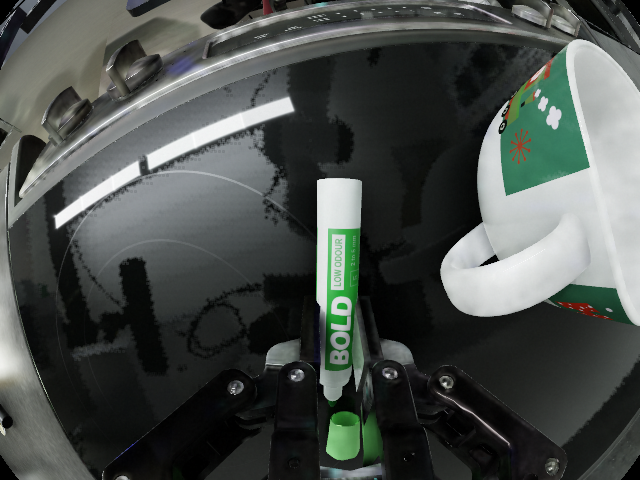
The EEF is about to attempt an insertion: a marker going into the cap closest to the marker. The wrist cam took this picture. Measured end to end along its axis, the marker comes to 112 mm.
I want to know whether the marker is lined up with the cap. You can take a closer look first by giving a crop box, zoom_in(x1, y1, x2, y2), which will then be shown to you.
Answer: zoom_in(280, 330, 380, 430)
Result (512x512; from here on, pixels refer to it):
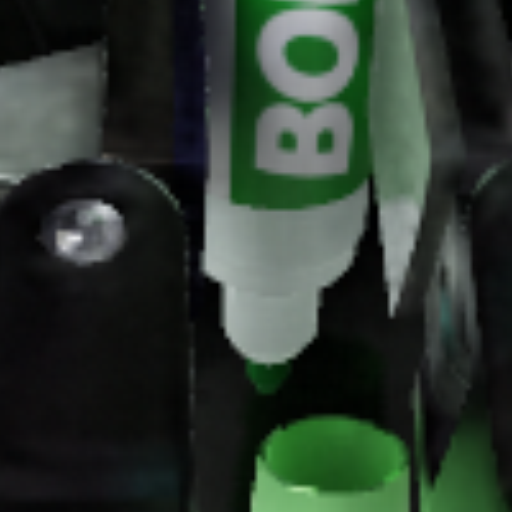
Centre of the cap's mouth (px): (333, 454)
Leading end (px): (266, 390)
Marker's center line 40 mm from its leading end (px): (282, 66)
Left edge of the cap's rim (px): (265, 452)
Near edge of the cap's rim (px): (333, 492)
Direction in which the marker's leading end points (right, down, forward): [-0.02, 0.99, 0.11]
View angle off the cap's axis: 55°
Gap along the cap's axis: 5.5 mm
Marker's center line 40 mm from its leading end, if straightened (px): (278, 38)
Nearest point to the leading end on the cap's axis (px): (336, 412)
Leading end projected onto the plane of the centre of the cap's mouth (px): (265, 432)

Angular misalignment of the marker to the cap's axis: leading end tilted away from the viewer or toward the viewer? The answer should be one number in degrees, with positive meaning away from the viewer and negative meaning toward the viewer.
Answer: 10

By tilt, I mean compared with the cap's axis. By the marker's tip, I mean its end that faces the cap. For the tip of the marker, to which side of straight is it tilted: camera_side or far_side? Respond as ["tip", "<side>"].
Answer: ["tip", "far_side"]

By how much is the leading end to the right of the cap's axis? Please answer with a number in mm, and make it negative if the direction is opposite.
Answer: -7.2

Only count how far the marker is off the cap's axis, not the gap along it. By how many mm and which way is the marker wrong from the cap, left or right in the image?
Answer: 7.2 mm left

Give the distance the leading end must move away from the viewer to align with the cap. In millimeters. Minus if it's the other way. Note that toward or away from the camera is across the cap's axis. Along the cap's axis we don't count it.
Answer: -3.9

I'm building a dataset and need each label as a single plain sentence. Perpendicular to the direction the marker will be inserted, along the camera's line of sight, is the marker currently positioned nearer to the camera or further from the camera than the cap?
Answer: It is positioned further from the camera.

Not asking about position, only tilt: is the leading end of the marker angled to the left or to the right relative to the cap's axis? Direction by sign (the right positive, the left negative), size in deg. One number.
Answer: -1
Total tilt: 10°
